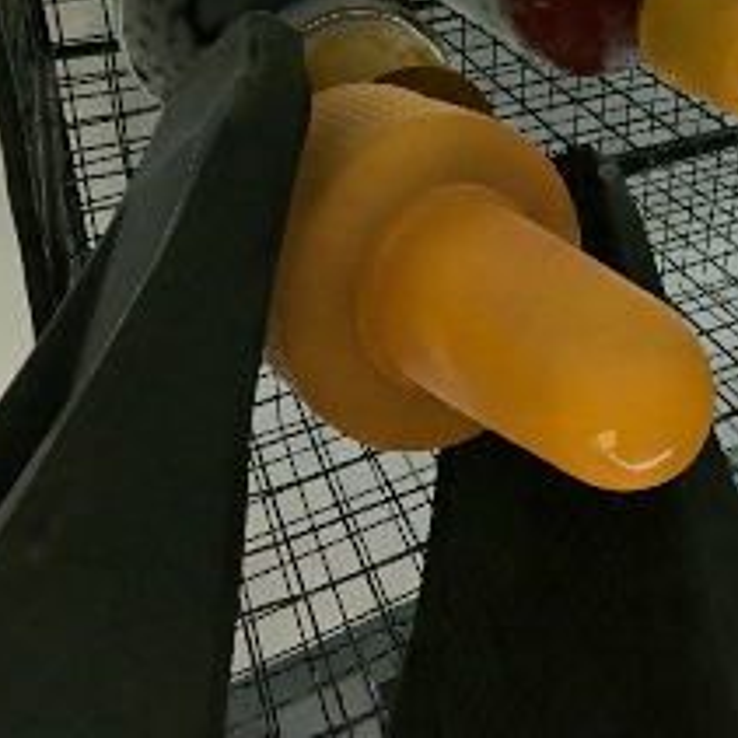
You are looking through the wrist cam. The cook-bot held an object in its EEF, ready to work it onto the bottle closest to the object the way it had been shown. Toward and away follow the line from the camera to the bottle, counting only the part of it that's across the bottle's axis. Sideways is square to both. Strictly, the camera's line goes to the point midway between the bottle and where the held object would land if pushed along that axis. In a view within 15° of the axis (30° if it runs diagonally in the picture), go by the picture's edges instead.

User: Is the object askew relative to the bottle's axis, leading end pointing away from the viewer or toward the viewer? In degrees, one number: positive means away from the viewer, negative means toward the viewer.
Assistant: +12
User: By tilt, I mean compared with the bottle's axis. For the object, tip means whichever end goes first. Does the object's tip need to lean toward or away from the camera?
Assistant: It needs to lean toward the camera.
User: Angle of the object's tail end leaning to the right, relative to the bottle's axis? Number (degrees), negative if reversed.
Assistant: +10
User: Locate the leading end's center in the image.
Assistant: (358, 231)
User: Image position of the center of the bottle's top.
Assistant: (407, 163)
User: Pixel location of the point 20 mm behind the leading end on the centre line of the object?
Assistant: (447, 291)
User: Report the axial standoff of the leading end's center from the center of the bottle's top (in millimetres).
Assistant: 9.5
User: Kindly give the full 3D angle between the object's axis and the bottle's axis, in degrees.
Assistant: 16
